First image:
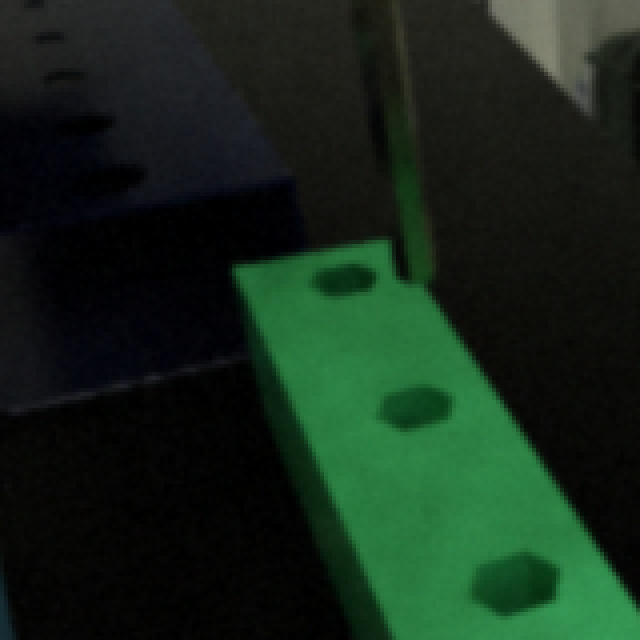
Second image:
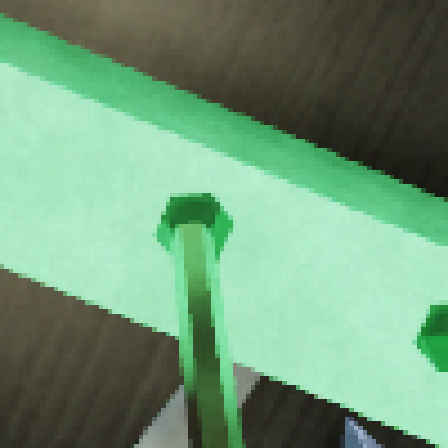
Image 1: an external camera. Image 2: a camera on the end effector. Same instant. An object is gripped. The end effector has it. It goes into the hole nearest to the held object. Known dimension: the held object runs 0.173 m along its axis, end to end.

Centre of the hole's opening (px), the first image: (415,407)
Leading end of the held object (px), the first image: (416,279)
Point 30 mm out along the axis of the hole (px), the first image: (380,163)
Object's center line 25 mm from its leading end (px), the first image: (393,52)
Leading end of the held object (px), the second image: (191,239)
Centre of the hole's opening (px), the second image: (194,228)
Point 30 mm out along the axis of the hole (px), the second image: (208,312)
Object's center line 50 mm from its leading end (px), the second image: (222,386)
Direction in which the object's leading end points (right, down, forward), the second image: [-0.05, -0.06, 1.00]
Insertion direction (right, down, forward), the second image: [-0.05, -0.09, 0.99]
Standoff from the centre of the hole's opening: 15.1 mm
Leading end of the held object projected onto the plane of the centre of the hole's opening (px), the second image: (185,201)
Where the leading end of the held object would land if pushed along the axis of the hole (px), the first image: (431,392)
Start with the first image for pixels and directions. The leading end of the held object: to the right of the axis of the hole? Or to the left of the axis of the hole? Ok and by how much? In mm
Right, 2.0 mm
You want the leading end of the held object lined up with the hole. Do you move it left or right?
Left
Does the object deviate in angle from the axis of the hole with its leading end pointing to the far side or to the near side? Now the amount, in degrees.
Near side, 1°
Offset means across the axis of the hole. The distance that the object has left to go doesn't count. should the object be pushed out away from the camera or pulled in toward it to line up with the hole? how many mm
pulled in toward the camera, 2.8 mm
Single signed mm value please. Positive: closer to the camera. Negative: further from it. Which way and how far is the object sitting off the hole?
-2.8
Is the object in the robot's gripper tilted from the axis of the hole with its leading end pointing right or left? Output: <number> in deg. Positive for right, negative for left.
-2
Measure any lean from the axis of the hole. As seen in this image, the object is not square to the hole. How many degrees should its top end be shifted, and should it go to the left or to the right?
2 degrees, to the left
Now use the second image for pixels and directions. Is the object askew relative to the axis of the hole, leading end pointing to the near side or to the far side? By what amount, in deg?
Far side, 2°
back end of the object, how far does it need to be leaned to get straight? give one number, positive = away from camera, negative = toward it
+2°
